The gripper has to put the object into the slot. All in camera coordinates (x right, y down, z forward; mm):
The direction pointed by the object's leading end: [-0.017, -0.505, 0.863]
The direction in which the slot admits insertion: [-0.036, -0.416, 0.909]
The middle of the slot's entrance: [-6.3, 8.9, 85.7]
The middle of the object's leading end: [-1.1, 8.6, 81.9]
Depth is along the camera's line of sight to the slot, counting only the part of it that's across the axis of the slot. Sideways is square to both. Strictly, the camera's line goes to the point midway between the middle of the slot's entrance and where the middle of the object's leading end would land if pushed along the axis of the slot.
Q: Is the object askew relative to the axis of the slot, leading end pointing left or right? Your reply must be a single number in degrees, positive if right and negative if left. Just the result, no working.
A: 1

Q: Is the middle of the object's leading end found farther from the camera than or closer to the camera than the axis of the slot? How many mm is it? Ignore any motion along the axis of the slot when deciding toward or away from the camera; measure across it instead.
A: Closer, 2 mm

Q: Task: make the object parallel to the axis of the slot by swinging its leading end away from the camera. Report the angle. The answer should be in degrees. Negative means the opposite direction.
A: 6

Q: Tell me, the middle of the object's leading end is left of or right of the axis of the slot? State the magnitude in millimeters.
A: Right, 5 mm
